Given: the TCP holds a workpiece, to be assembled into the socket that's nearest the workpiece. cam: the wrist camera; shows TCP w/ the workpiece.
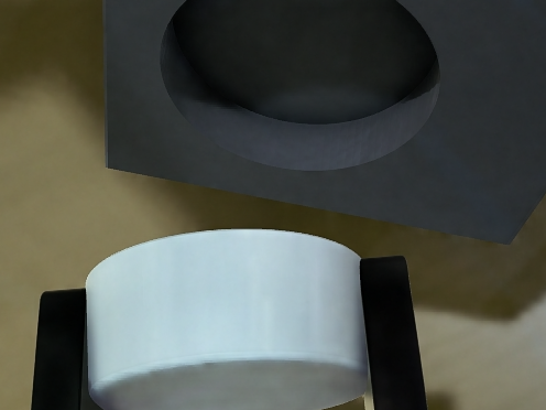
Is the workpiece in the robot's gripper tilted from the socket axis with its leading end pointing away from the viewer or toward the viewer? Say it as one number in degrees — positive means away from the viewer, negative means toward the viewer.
-11
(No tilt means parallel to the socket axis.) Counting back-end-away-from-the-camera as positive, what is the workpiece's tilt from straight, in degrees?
11 degrees
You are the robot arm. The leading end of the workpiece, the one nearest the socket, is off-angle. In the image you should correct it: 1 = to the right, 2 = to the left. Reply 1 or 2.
1
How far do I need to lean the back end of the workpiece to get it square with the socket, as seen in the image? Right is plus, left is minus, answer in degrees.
-12°
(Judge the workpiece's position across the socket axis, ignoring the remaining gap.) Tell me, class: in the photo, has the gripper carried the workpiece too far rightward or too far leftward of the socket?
It has carried it too far leftward.
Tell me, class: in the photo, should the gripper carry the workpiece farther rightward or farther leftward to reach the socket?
It should carry it farther rightward.
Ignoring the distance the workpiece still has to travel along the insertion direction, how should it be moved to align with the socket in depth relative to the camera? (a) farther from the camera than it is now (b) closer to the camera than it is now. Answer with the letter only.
b
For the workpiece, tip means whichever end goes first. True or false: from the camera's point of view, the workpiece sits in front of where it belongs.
False
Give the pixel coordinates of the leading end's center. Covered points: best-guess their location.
(227, 282)
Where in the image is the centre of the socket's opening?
(298, 81)
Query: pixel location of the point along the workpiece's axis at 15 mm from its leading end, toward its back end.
(232, 374)
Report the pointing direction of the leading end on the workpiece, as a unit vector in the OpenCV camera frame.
[-0.07, -0.95, 0.30]
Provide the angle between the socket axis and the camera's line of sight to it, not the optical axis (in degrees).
46°
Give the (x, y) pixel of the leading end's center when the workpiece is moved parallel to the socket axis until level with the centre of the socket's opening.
(252, 133)
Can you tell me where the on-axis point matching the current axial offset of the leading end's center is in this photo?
(274, 238)
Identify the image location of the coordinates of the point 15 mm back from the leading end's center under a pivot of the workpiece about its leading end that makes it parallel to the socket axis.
(212, 366)
